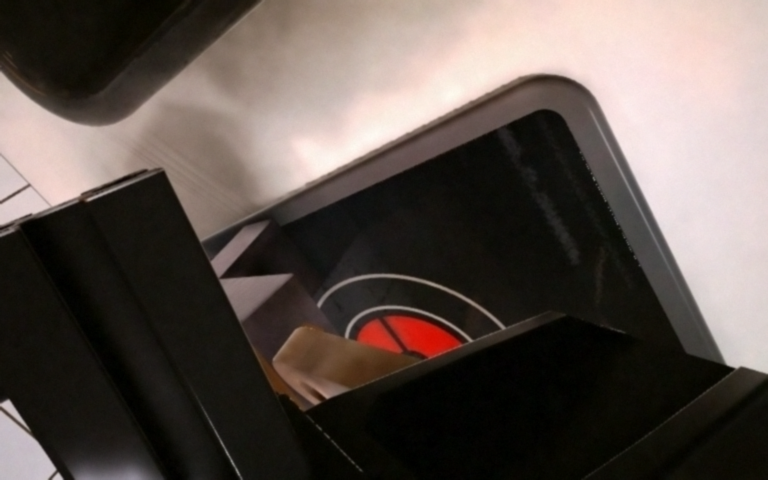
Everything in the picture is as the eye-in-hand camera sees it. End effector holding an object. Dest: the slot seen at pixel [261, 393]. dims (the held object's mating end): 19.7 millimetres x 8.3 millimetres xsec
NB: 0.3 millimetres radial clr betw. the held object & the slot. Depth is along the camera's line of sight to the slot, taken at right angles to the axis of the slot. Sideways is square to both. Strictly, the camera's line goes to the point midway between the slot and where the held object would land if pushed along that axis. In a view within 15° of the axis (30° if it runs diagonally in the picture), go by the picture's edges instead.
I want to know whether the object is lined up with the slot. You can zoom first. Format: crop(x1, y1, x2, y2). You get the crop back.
crop(130, 190, 420, 480)
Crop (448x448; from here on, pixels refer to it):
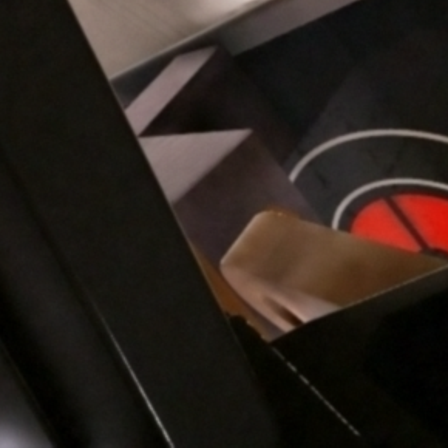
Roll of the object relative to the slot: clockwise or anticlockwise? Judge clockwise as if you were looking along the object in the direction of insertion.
anticlockwise
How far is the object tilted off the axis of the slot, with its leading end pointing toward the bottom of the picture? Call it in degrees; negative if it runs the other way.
-3
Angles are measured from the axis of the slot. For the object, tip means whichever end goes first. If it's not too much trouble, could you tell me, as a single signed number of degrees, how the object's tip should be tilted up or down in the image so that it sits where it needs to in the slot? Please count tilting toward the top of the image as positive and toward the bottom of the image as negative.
-3°
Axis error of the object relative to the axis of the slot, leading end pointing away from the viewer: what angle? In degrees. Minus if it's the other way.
-6
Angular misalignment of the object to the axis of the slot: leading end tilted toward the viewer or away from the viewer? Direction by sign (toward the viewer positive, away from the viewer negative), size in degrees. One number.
6
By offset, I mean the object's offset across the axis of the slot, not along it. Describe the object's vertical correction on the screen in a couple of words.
Move it down
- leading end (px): (259, 271)
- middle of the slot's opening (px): (202, 314)
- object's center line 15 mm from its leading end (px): (327, 294)
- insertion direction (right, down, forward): [-0.58, 0.08, 0.81]
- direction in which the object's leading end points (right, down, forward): [-0.65, -0.01, 0.76]
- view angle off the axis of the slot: 25°
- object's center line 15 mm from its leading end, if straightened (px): (318, 284)
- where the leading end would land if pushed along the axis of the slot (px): (215, 262)
